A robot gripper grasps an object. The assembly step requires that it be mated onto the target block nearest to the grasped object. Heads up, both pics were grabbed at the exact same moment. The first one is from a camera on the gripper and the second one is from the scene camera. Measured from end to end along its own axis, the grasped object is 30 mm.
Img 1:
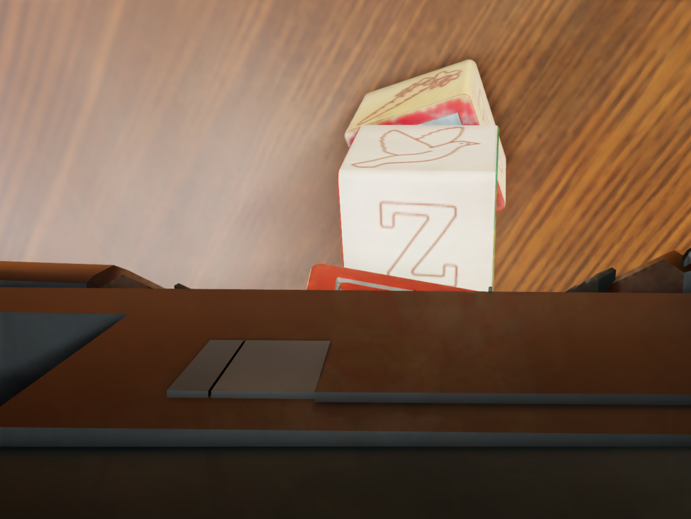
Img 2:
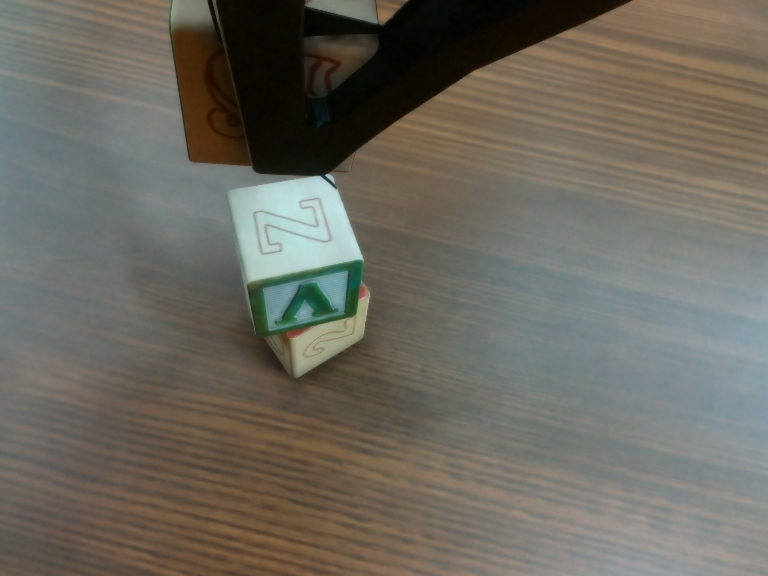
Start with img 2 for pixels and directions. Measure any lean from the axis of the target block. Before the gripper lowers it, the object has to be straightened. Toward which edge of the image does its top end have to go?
Left
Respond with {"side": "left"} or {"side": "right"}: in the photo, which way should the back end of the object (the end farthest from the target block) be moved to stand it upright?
{"side": "left"}
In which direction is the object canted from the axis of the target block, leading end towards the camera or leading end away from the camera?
Away
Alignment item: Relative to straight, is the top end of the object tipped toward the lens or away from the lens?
The top end is tipped 6° toward the lens.
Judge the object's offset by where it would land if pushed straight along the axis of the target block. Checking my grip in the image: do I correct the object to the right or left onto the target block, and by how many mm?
Right, 3 mm
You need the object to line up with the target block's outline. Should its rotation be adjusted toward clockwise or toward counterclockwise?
It should be adjusted toward counterclockwise.
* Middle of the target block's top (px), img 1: (416, 243)
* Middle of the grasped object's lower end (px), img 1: (391, 360)
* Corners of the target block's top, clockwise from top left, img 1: (335, 172), (498, 175), (493, 310), (344, 304)
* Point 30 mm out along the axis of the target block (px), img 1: (398, 325)
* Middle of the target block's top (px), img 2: (292, 223)
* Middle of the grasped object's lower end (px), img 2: (272, 112)
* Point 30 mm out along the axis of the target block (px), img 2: (288, 133)
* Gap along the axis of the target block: 36 mm
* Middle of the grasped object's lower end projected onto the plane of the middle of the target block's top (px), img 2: (280, 224)
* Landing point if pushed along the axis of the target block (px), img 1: (414, 256)
